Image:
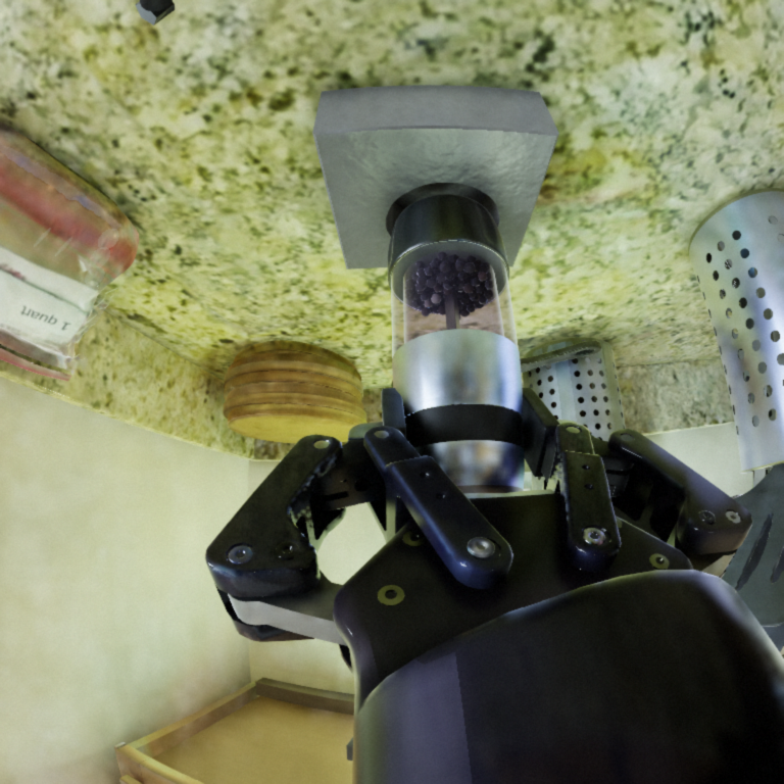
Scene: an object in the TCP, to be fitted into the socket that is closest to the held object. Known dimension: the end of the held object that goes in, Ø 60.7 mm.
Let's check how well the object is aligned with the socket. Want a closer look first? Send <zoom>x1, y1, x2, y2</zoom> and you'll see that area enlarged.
<zoom>220, 90, 690, 560</zoom>
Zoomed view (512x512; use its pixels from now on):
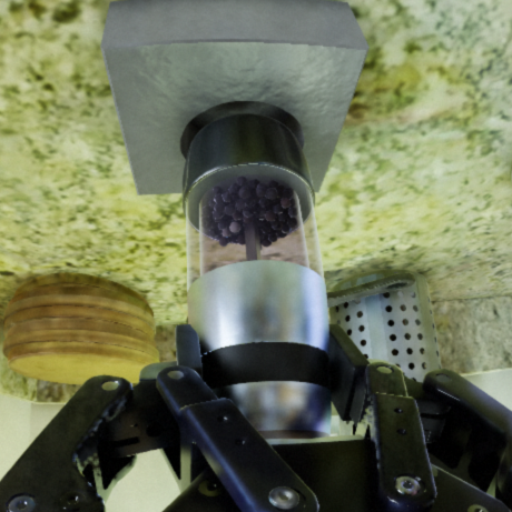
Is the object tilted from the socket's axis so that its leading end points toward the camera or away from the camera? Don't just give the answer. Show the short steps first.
If it were straight, the object would be seen about 50° from end-on
It's seen about 45° from end-on
Its tail end leans 50 - 45 = 5° toward the camera, so its leading end points away from the camera
So: Away
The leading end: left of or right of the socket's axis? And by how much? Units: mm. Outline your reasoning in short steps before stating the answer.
Leading end at [243, 152], socket at [242, 144]
Gap along the axis ≈ 3.1 mm
Pushed straight in, it lands at [243, 148]
Its miss has a component of 0.5 px right
Scale that way ≈ 2.01 px/mm
Offset = 0.5 / 2.01 = 0.2 mm
So: 0.2 mm right
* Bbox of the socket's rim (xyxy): [179, 101, 304, 180]
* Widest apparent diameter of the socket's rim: 124 px
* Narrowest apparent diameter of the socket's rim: 79 px
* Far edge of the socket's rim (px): [246, 180]
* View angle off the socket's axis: 49 deg
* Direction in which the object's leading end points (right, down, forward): [0.00, -0.92, 0.39]
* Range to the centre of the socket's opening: 22.6 cm
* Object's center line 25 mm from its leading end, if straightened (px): [247, 193]
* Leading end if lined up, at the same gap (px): [243, 149]
